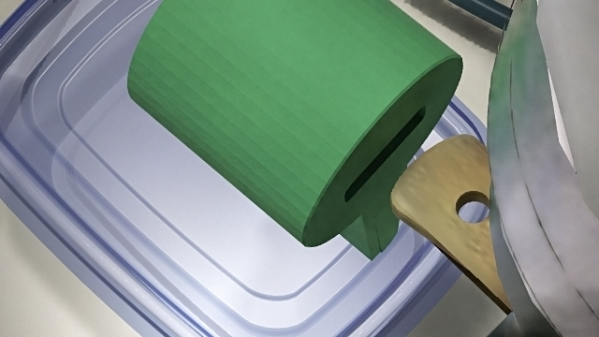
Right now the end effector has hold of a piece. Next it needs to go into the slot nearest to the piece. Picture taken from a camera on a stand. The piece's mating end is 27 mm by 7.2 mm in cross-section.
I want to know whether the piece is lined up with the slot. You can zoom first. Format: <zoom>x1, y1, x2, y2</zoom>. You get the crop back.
<zoom>320, 20, 560, 260</zoom>
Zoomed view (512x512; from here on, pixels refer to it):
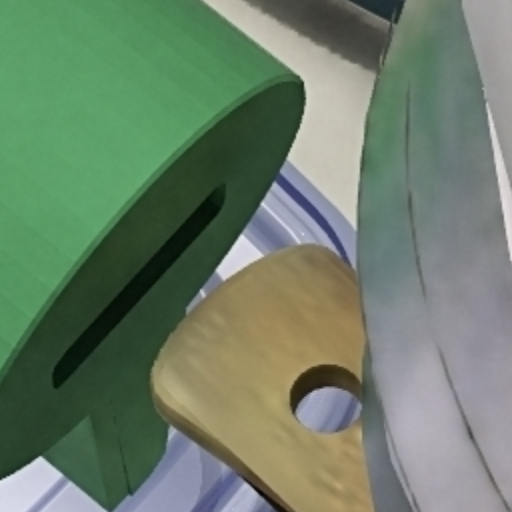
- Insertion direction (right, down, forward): [-0.75, -0.62, 0.24]
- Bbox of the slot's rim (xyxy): [51, 175, 226, 394]
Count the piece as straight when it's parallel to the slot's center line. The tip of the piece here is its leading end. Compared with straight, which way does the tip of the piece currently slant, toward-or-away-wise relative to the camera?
Away from the camera
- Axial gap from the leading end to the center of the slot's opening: 8 mm
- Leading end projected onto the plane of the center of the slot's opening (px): (154, 253)
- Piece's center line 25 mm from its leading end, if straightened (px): (381, 436)
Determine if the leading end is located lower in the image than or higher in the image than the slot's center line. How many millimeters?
Higher, 4 mm
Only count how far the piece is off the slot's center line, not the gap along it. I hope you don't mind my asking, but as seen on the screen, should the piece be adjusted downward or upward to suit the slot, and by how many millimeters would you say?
Downward, 4 mm
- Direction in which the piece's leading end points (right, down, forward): [-0.64, -0.66, 0.38]
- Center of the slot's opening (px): (139, 285)
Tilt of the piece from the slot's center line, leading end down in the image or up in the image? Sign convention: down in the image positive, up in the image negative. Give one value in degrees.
-5
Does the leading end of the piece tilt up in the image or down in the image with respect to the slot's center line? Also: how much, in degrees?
Up, 5 degrees
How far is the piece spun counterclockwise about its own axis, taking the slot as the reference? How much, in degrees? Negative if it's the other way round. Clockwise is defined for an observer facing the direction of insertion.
0
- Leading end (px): (210, 298)
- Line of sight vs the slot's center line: 78 degrees
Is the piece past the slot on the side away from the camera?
No
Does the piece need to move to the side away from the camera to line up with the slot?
Yes
